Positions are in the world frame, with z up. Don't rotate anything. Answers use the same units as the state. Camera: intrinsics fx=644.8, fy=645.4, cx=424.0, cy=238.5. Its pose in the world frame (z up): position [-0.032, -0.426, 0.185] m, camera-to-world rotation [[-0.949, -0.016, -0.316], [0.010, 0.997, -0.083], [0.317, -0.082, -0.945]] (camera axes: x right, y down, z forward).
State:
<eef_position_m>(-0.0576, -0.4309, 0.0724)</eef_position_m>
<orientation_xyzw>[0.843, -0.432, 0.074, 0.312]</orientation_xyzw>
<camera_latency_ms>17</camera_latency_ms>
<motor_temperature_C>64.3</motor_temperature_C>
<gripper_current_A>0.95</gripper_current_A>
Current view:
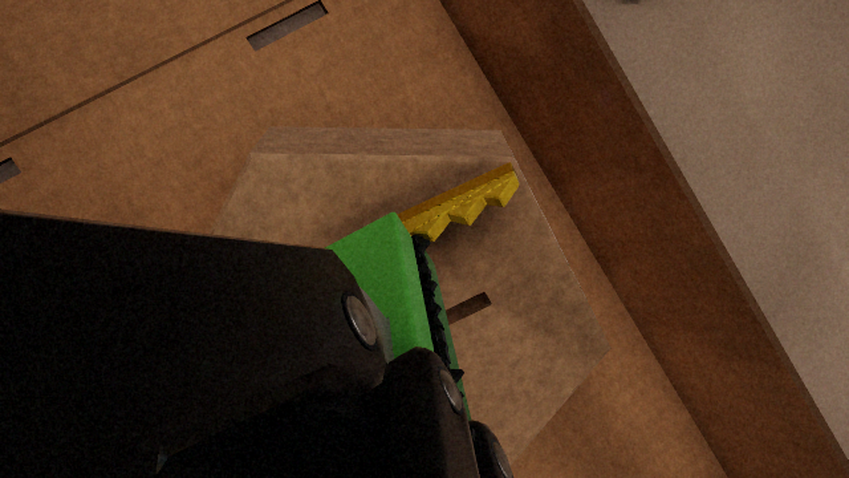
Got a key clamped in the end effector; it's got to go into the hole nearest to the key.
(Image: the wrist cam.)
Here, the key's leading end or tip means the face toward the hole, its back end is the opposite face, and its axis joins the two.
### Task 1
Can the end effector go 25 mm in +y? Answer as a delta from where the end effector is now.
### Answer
(0.0000, 0.0250, 0.0000)
